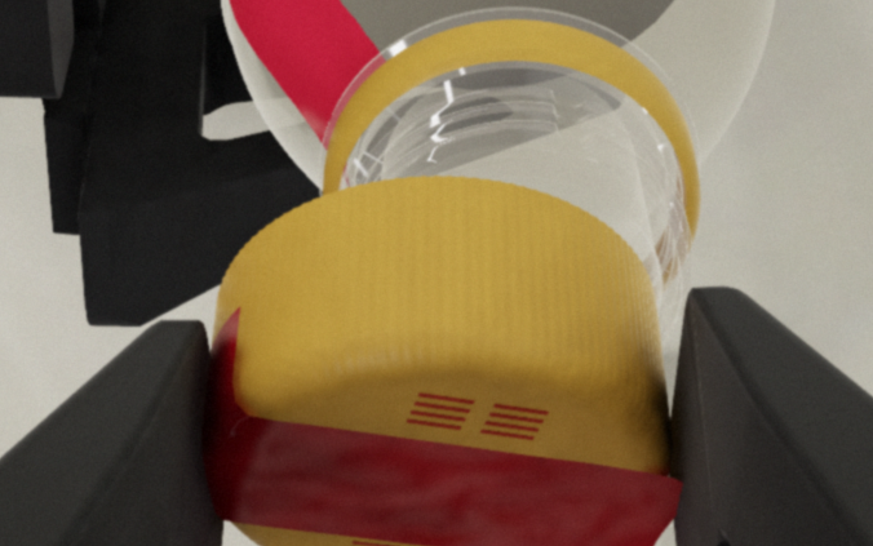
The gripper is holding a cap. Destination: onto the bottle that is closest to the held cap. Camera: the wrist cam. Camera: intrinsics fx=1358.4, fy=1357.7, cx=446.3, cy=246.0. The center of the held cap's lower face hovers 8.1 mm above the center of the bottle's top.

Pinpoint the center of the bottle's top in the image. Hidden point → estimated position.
(516, 303)
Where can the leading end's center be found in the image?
(436, 326)
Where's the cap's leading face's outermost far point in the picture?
(440, 444)
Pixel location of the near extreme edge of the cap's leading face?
(431, 175)
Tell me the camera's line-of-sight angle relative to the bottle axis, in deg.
38
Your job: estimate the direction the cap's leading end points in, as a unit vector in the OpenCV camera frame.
[-0.01, -0.76, 0.65]
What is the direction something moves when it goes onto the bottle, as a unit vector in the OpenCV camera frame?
[0.02, -0.58, 0.81]
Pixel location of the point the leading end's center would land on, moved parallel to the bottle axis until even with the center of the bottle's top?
(438, 256)
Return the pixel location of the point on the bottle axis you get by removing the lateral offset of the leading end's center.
(519, 374)
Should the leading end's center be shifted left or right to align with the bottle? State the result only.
right
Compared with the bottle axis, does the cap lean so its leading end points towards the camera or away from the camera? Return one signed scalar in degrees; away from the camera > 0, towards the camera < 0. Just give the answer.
-14
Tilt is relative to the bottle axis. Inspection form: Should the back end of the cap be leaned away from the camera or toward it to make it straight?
The back end should be leaned 14° toward the camera.
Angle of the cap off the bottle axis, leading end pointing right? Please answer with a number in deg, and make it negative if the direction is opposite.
-1
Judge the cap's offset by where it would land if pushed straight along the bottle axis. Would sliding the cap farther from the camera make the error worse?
No
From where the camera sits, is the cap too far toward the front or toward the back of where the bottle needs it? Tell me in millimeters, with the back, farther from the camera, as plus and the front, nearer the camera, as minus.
-4 mm
